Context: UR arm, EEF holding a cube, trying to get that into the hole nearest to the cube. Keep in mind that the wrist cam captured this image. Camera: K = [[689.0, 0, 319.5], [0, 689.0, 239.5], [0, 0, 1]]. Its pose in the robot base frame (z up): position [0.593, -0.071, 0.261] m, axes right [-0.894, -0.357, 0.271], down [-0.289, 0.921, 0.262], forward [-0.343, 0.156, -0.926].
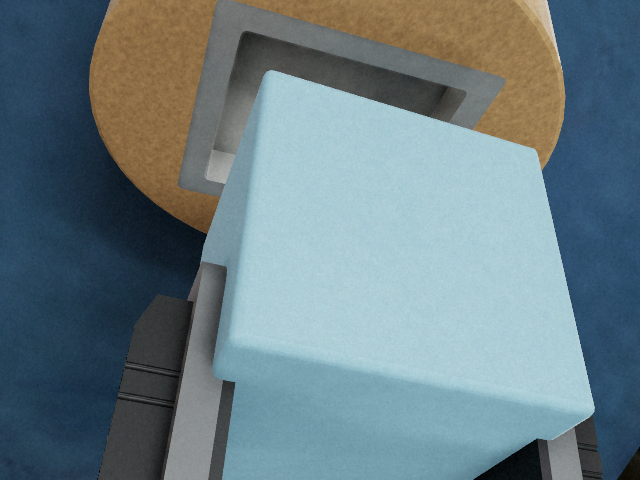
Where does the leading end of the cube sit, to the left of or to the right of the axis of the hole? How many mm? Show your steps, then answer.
Leading end at (355, 200), hole at (324, 139)
Gap along the axis ≈ 31.4 mm
Pushed straight in, it lands at (358, 87)
Its miss has a component of 31.6 px to the right
Scale that way ≈ 4.34 px/mm
Offset = 31.6 / 4.34 = 7.3 mm
Answer: Right, 7.3 mm

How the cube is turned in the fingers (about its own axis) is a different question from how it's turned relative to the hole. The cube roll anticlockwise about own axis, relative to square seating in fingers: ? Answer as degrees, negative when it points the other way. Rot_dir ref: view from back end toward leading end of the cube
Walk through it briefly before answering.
Across its leading end, its midline runs from (230, 167) to (470, 230)
Square in the fingers, that would run from (230, 167) to (470, 230)
So it's rolled about 0°
Answer: 0

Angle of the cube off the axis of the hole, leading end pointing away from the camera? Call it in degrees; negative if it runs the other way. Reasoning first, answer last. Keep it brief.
Leading end at (355, 200)
30 mm back along its center line: (354, 334)
If it were straight, that would be at (351, 340)
The difference has a component of 5.4 px nearer to the camera
At about 2.67 px/mm, that's 5.4 / 2.67 = 2.0 mm
Its back end leans asin(2.0 / 30) = 4° that way, so its leading end points further from the camera
Answer: 4

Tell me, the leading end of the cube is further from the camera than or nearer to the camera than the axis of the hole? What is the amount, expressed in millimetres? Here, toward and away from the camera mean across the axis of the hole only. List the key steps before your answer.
Leading end at (355, 200), hole at (324, 139)
Gap along the axis ≈ 31.4 mm
Pushed straight in, it lands at (358, 87)
Its miss has a component of 52.8 px nearer to the camera
Scale that way ≈ 3.11 px/mm
Offset = 52.8 / 3.11 = 17.0 mm
Answer: Nearer, 17.0 mm

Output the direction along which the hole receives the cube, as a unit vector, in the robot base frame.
[0.00, -0.69, -0.73]

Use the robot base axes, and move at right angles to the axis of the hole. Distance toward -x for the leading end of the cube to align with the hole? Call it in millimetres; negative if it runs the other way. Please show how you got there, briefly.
Move to the right ≈ -7.3 mm, along [-0.90, -0.32, 0.30]
Move further from the camera ≈ 17.0 mm, along [-0.44, 0.65, -0.62]
x: -7.3 × -0.9 + 17.0 × -0.44 = -0.9 mm
Answer: 0.9

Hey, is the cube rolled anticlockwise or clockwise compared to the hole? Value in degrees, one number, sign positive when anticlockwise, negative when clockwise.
-2

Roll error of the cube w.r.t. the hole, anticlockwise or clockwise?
Clockwise
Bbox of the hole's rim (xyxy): [203, 29, 469, 219]
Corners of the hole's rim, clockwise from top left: (242, 29), (469, 91), (384, 219), (203, 178)
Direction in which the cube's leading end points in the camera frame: [0.04, -0.78, 0.62]
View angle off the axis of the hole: 47 deg
